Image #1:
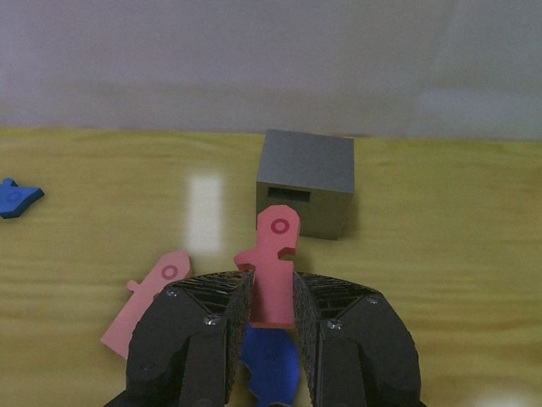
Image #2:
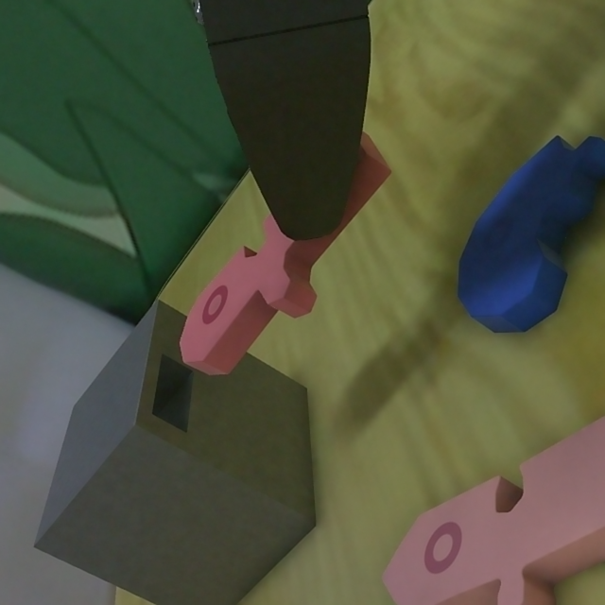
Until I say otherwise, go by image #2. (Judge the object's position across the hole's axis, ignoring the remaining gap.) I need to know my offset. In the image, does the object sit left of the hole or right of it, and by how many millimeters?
Left of it, 1.5 mm

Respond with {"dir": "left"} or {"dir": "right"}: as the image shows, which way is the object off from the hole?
{"dir": "left"}

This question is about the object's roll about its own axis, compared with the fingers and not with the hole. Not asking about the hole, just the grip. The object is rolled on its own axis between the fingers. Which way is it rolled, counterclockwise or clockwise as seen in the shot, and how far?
Counterclockwise, 8°

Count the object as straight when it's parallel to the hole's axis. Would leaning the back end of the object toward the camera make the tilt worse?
No

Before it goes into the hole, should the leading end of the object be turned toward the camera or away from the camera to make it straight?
away

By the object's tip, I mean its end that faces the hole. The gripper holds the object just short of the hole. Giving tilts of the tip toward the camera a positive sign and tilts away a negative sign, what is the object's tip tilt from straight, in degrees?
+3°

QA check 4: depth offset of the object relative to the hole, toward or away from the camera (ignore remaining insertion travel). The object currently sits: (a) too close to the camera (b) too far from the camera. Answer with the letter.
a

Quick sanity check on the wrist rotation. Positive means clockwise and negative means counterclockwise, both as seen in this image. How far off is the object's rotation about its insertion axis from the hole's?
-9°

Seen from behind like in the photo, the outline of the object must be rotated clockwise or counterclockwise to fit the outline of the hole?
clockwise

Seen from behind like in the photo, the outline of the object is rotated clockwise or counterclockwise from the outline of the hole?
counterclockwise
